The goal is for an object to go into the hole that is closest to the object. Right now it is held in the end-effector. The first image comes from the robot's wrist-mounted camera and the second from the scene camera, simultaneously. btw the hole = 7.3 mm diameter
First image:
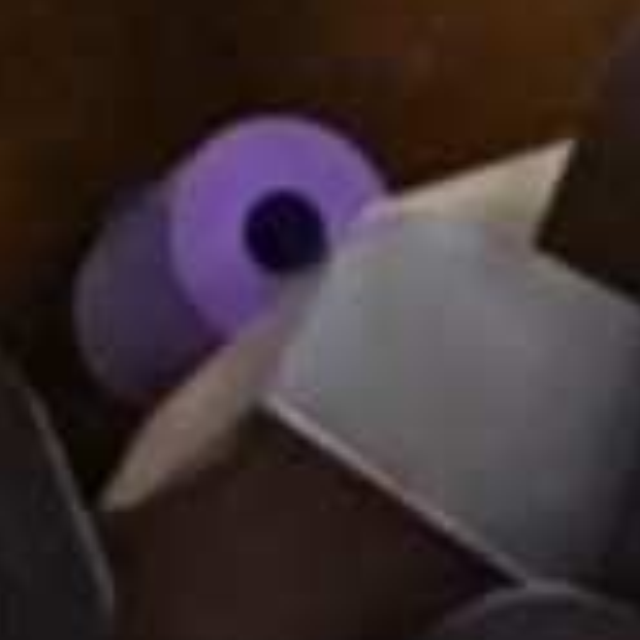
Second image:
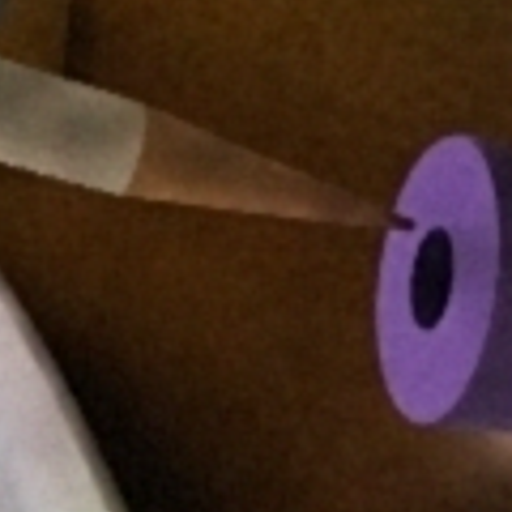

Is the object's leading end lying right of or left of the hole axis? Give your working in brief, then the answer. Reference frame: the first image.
Leading end at (318, 258), hole at (284, 232)
Gap along the axis ≈ 1.8 mm
Pushed straight in, it lands at (311, 262)
Its miss has a component of 27.4 px right
Scale that way ≈ 11.16 px/mm
Offset = 27.4 / 11.16 = 2.5 mm
Answer: Right

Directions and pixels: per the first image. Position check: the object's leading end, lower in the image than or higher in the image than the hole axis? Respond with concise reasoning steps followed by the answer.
Leading end at (318, 258), hole at (284, 232)
Gap along the axis ≈ 1.8 mm
Pushed straight in, it lands at (311, 262)
Its miss has a component of 27.7 px down in the image
Scale that way ≈ 11.66 px/mm
Offset = 27.7 / 11.66 = 2.4 mm
Answer: Lower

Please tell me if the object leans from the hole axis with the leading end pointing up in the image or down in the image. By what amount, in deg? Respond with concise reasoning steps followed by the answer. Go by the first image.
Leading end at (318, 258)
50 mm back along its center line: (526, 206)
If it were straight, that would be at (558, 107)
The difference has a component of 100.4 px down in the image
At about 15.58 px/mm, that's 100.4 / 15.58 = 6.4 mm
Its rear end leans asin(6.4 / 50) = 7° that way, so its leading end points up in the image
Answer: Up, 7°
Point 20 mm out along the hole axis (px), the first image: (360, 179)
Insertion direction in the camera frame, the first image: [-0.34, 0.38, 0.86]
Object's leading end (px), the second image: (412, 226)
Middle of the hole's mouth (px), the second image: (431, 278)
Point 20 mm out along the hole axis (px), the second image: (149, 231)
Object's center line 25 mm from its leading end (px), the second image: (67, 129)
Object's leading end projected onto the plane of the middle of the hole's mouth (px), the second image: (436, 230)

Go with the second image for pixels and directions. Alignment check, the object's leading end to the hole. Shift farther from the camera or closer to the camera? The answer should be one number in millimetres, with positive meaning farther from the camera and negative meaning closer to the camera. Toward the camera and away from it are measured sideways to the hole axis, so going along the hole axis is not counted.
-0.3
